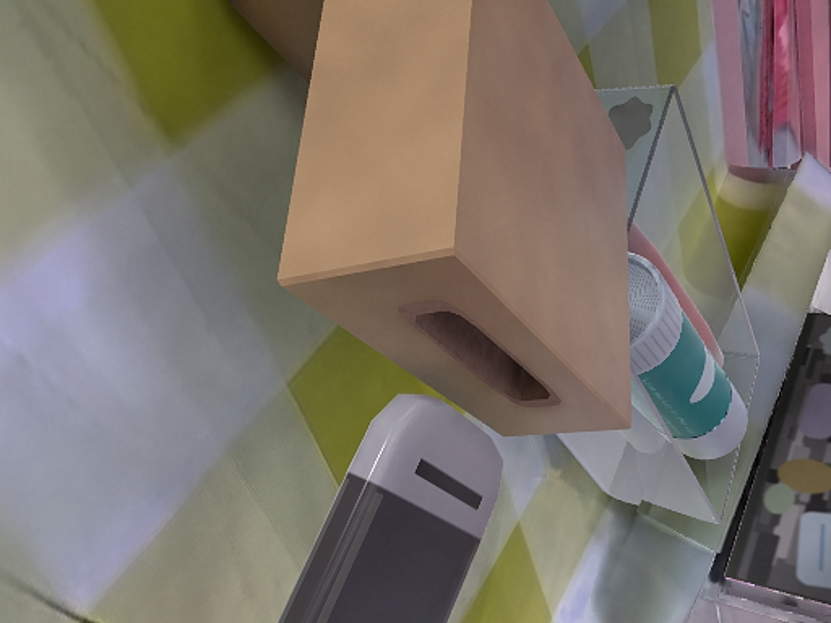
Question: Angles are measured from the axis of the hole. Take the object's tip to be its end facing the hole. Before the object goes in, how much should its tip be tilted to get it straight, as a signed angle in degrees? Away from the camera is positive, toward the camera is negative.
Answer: +7°
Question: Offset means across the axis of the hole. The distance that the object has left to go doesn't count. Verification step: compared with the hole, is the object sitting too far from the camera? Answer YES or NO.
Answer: YES
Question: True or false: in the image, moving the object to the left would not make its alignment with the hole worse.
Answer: False
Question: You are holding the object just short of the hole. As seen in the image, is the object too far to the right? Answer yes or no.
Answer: No
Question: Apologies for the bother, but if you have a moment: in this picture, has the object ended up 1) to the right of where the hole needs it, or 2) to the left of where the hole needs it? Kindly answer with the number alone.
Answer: 2
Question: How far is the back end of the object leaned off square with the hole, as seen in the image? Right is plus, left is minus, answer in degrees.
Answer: -20°
